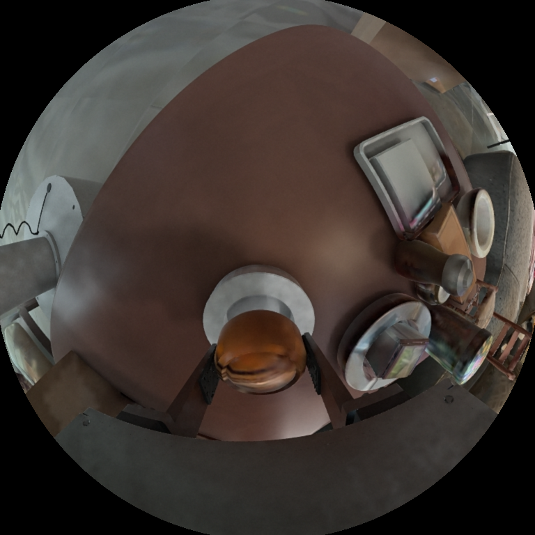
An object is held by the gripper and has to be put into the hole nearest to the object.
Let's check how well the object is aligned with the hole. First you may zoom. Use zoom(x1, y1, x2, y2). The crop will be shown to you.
zoom(190, 240, 340, 390)
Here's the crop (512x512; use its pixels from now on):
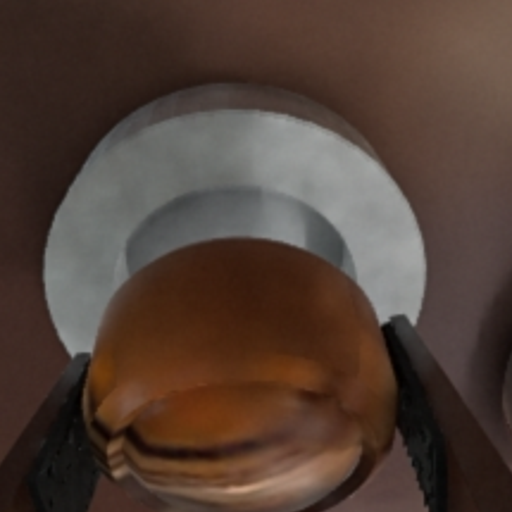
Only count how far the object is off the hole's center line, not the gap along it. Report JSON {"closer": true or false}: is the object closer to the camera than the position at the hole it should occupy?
{"closer": true}
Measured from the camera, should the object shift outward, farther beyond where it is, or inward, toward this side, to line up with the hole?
Outward
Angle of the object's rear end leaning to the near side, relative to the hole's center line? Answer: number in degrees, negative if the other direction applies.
-9
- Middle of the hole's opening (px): (235, 298)
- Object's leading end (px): (239, 338)
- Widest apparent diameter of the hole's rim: 245 px
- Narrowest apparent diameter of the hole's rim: 205 px
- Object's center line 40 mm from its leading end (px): (243, 471)
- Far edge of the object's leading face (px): (241, 418)
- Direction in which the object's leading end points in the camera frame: [-0.05, -0.38, 0.92]
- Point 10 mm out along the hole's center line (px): (236, 316)
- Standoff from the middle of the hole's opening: 0.0317 m
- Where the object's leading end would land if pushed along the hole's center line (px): (237, 275)
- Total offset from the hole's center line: 0.0077 m
